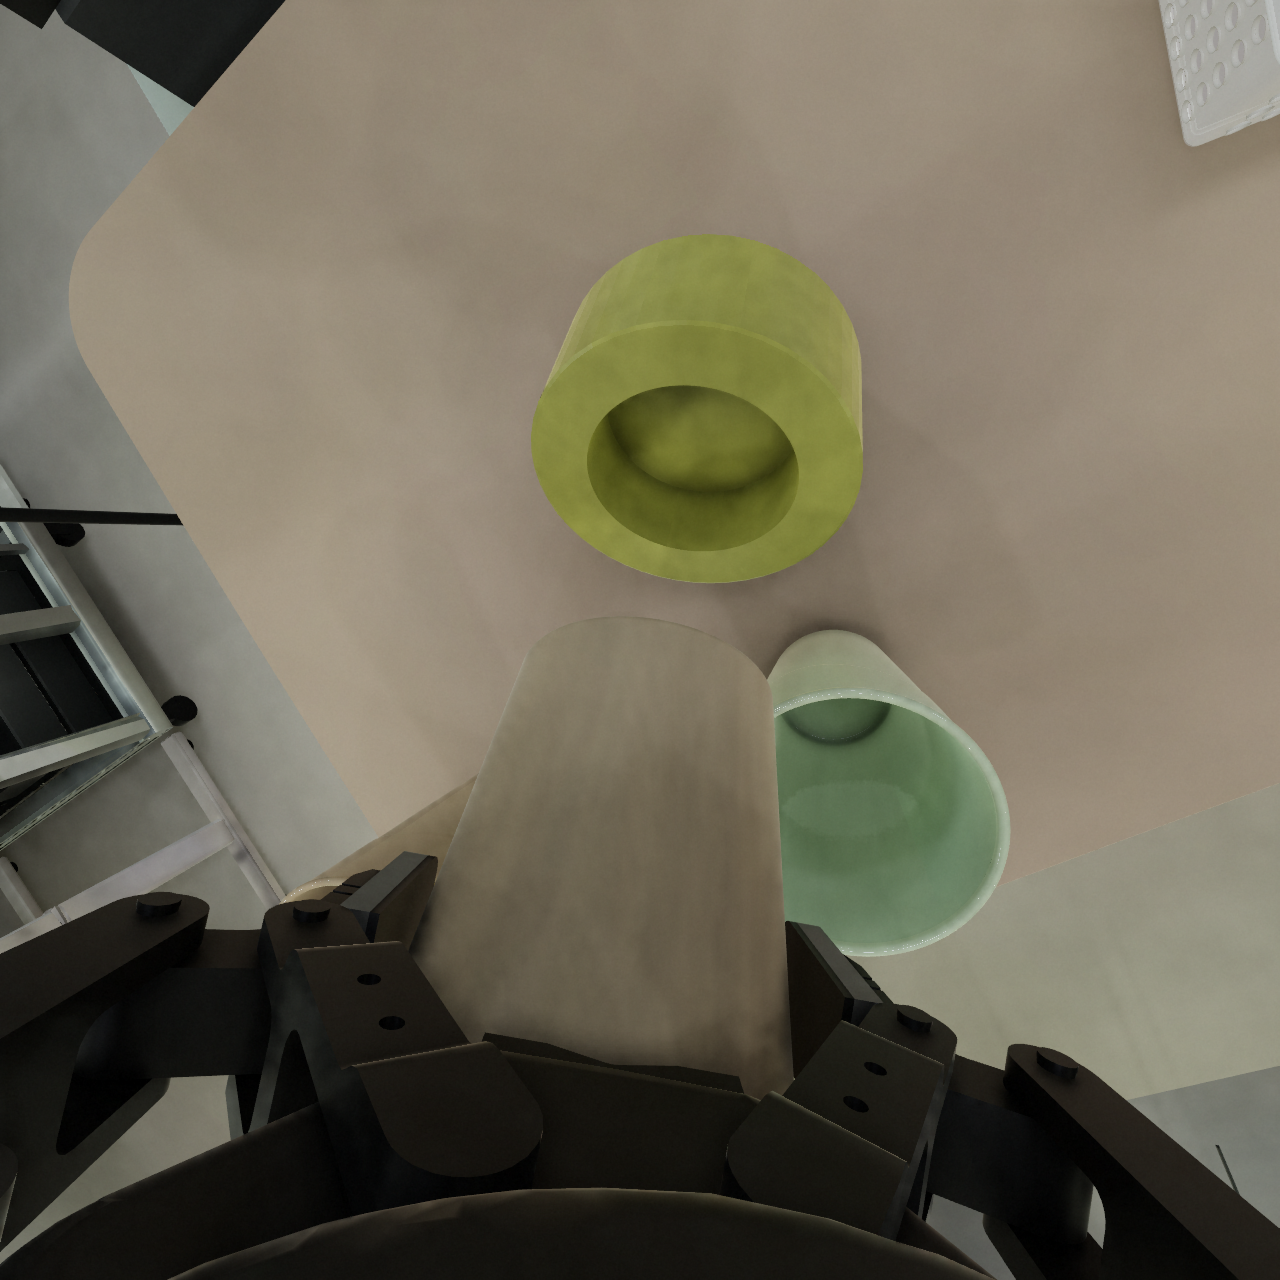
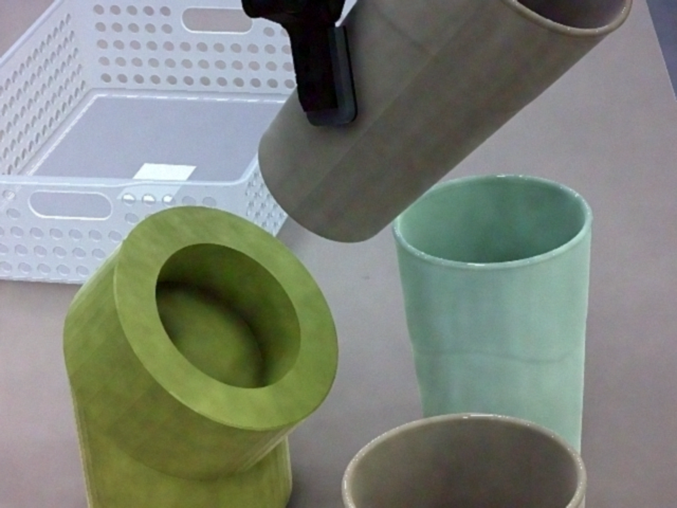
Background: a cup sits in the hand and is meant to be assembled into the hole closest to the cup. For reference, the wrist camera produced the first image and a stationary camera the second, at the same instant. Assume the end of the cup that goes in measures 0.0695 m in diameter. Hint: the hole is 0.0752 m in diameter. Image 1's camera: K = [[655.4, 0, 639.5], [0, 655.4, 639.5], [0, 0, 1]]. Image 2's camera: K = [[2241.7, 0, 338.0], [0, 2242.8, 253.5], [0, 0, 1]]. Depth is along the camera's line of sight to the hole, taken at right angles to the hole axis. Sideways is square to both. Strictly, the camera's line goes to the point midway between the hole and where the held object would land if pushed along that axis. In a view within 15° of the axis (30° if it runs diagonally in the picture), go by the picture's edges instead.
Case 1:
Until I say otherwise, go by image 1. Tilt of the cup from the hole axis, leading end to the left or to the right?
Left
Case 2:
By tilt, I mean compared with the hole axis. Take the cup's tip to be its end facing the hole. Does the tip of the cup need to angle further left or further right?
Further right
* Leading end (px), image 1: (646, 690)
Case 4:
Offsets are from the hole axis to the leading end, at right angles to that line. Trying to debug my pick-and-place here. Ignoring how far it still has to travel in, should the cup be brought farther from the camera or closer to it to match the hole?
Farther
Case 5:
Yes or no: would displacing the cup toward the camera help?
No
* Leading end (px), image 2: (322, 181)
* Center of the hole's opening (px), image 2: (229, 314)
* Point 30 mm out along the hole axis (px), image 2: (262, 281)
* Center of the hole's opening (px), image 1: (690, 479)
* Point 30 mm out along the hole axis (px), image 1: (678, 541)
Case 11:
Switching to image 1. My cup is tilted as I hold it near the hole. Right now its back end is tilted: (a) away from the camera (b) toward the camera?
b
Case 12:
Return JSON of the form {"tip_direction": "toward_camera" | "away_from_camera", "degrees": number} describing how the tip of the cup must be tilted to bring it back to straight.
{"tip_direction": "toward_camera", "degrees": 2}
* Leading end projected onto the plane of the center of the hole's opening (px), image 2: (214, 291)
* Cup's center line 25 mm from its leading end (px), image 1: (631, 779)
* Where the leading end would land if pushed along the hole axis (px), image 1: (693, 451)
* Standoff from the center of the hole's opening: 9.47 cm
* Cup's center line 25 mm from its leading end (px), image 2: (353, 147)
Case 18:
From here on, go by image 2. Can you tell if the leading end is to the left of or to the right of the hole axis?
Left
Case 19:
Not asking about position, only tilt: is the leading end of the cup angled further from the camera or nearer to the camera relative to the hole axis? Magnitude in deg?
2° nearer
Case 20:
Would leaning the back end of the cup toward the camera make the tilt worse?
No
